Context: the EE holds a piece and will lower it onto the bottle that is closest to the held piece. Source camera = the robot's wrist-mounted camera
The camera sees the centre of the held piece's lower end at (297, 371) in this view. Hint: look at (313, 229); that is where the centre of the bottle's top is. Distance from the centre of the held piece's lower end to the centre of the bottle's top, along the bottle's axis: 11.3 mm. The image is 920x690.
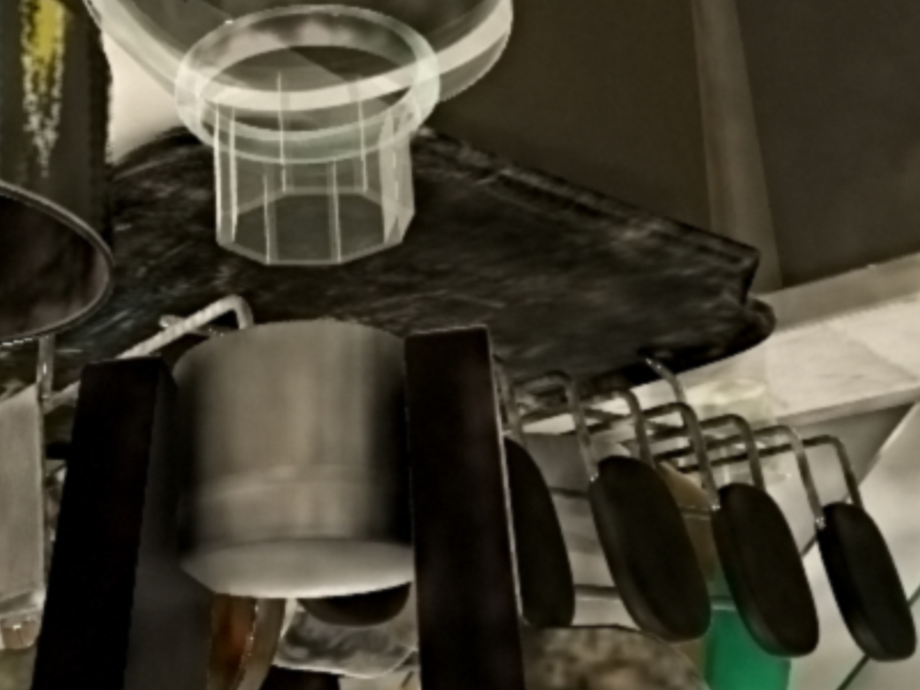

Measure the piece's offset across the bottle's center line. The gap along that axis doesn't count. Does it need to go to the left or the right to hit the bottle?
right
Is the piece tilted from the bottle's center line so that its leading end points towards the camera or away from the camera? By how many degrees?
4.9° away
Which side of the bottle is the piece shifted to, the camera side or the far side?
The far side, 6 mm.
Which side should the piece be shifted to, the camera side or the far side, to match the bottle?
The camera side, 6 mm.
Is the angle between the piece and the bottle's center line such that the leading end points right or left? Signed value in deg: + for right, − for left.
0.0
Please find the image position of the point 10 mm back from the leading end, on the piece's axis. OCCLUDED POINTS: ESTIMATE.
(302, 475)
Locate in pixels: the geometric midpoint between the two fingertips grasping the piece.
(296, 400)
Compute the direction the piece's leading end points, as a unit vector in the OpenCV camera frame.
[-0.03, -0.94, 0.34]
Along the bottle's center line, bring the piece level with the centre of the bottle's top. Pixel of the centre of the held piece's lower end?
(293, 257)
